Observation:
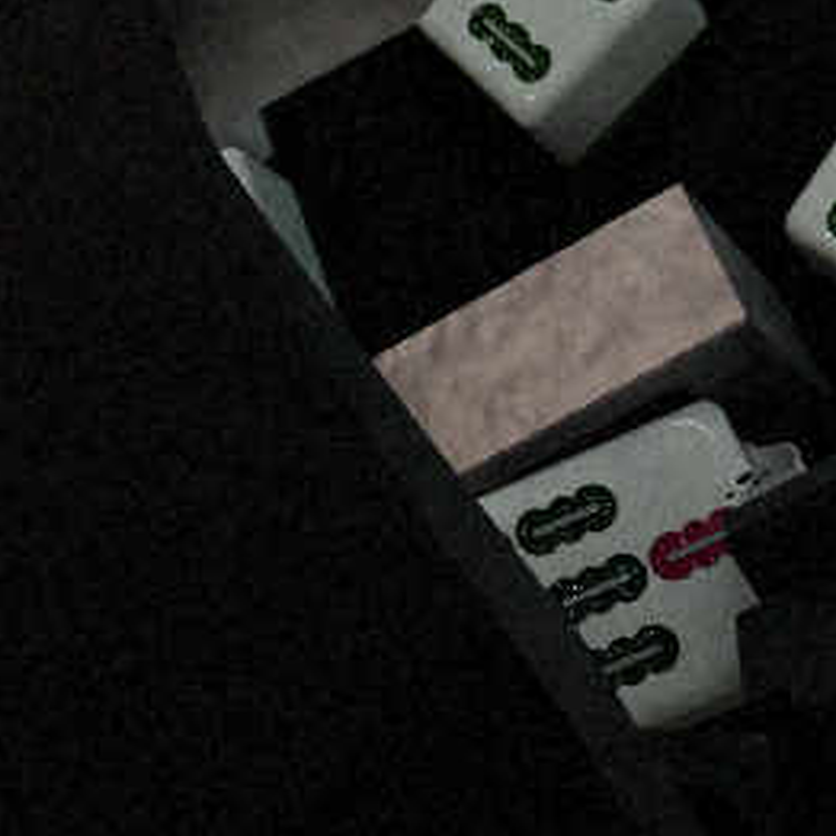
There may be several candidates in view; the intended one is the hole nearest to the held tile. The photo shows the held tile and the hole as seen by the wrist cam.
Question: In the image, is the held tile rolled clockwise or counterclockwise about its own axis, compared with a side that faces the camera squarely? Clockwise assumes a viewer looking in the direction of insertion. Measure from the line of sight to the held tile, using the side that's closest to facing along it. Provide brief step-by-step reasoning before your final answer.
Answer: Across its leading end, its midline runs from [398, 555] to [718, 415]
Square to the camera, that would run from [395, 553] to [718, 418]
So it's rolled about 4° counterclockwise
So: counterclockwise
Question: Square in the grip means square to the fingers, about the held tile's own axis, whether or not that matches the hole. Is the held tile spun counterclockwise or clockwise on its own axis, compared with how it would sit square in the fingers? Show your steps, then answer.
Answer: Across its leading end, its midline runs from [398, 555] to [718, 415]
Square in the fingers, that would run from [411, 561] to [711, 406]
So it's rolled about 12° clockwise
So: clockwise
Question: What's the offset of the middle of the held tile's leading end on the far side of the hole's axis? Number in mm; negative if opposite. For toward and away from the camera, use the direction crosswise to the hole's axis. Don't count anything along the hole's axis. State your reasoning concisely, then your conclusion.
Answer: Leading end at [557, 486], hole at [552, 487]
Gap along the axis ≈ 1.9 mm
Pushed straight in, it lands at [551, 473]
Its miss has a component of 13.3 px towards the camera
Scale that way ≈ 2.44 px/mm
Offset = 13.3 / 2.44 = 5.5 mm
So: -5.5
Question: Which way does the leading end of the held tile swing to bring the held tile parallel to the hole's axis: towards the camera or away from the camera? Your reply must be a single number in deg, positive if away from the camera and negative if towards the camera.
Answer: 1
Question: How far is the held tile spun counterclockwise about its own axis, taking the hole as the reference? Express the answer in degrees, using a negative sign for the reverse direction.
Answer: -13
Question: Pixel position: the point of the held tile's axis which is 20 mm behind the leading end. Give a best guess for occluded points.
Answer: [619, 632]
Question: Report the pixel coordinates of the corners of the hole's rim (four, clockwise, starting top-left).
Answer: [363, 553], [679, 384], [733, 422], [445, 573]
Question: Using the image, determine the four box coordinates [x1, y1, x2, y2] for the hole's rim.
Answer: [363, 384, 733, 573]
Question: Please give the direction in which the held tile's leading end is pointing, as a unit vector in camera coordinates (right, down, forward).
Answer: [-0.38, -0.81, 0.44]
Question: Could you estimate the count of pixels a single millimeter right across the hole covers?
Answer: 7.8
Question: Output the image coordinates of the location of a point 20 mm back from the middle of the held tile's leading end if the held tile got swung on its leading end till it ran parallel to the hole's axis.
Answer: [620, 631]
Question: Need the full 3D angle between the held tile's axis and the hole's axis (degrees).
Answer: 1
